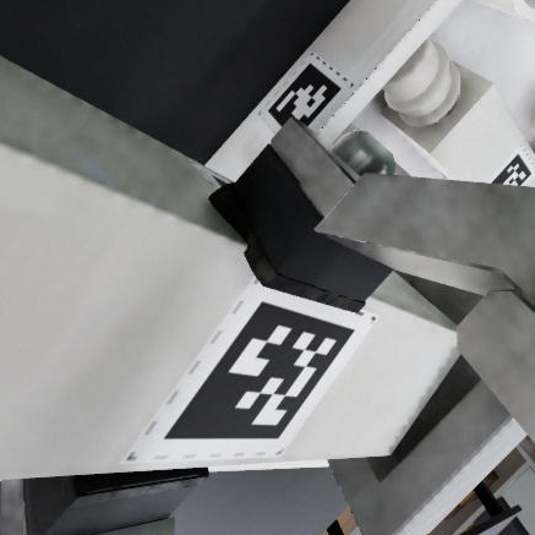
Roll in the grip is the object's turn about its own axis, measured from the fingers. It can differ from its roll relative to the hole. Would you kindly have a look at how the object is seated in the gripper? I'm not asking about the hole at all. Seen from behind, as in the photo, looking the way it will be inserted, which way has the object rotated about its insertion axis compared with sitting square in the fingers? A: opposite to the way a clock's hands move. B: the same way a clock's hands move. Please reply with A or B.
A
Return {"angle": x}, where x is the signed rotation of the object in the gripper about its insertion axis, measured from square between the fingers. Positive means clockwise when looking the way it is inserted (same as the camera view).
{"angle": -8}
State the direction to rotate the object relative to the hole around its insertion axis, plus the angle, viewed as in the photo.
clockwise, 9°
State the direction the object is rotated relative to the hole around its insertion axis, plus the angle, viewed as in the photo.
counterclockwise, 9°
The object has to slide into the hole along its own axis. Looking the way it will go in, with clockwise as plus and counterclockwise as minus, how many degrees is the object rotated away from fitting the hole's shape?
-9°
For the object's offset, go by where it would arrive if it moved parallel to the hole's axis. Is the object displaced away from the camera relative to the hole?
No
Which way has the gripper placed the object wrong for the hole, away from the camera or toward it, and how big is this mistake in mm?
Toward the camera, 0.6 mm.
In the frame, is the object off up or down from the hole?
up
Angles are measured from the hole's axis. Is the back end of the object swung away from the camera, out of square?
Yes
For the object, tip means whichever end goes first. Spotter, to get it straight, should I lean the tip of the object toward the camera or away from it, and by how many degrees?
Away from the camera, 2°
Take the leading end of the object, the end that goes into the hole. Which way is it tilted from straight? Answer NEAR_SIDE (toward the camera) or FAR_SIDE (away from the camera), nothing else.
NEAR_SIDE
